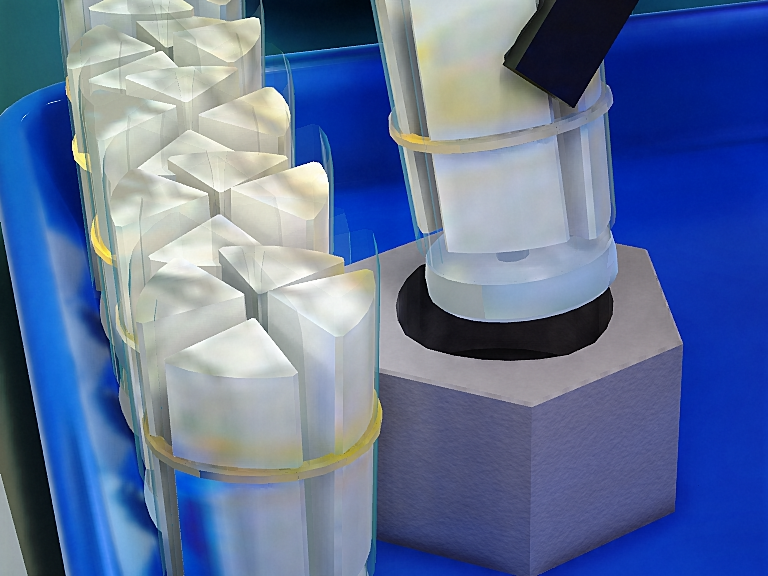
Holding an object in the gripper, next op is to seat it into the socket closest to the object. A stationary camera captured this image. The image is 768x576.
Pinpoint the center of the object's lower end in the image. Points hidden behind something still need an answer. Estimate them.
(523, 285)
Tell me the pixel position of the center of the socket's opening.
(504, 303)
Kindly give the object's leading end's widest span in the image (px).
190
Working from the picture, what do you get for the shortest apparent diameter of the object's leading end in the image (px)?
73
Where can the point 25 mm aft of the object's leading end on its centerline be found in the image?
(507, 163)
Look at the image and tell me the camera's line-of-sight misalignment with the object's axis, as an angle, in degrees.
67
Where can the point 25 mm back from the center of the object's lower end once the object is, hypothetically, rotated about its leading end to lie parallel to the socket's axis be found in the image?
(524, 168)
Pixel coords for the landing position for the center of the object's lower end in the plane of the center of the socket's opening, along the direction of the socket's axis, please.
(523, 307)
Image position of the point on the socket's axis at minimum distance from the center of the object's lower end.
(504, 280)
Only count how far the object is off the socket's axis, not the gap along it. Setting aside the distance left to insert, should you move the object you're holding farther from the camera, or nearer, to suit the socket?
Farther
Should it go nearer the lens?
No
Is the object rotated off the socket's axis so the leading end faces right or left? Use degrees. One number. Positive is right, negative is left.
+8
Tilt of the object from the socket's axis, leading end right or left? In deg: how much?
8° right
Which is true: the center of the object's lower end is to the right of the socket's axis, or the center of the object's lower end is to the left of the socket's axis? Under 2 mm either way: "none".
Right
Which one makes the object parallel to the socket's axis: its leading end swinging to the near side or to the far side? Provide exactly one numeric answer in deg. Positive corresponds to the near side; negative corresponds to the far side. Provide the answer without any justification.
-7
